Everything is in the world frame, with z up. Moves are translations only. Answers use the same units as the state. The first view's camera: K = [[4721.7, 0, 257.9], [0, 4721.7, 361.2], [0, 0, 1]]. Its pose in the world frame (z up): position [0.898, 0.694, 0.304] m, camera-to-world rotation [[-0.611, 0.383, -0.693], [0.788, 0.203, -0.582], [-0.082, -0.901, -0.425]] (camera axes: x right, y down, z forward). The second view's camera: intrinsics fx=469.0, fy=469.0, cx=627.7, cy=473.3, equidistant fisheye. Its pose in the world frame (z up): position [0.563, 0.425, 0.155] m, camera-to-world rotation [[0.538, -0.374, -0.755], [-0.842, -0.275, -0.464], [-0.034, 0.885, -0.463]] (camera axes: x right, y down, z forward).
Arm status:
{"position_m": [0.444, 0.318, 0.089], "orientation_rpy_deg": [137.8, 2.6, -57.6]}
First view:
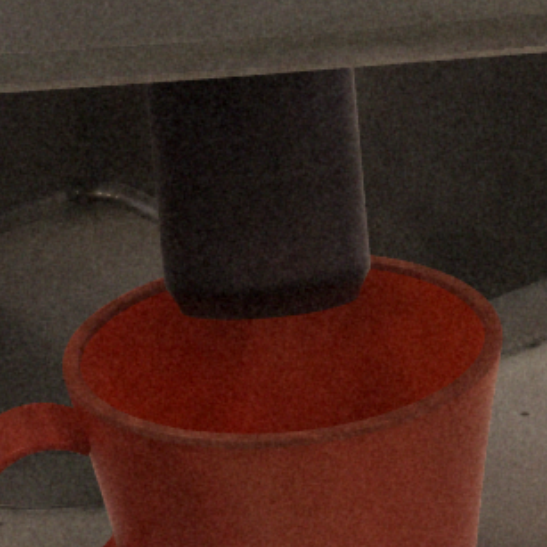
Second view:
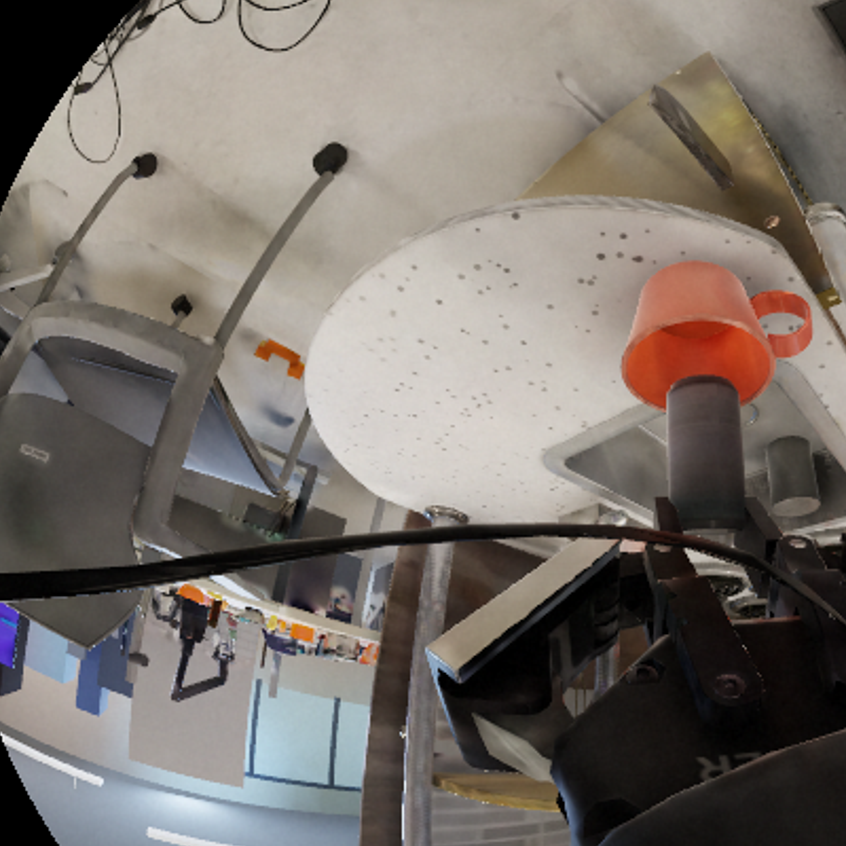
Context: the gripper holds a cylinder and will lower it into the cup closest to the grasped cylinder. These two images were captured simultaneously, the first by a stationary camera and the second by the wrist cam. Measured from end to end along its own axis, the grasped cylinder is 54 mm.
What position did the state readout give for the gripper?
[0.444, 0.318, 0.089]
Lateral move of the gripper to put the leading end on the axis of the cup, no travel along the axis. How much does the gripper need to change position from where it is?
[0.003, 0.003, 0.000]
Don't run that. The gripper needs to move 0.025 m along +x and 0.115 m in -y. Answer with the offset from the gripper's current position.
[0.025, -0.115, 0.000]
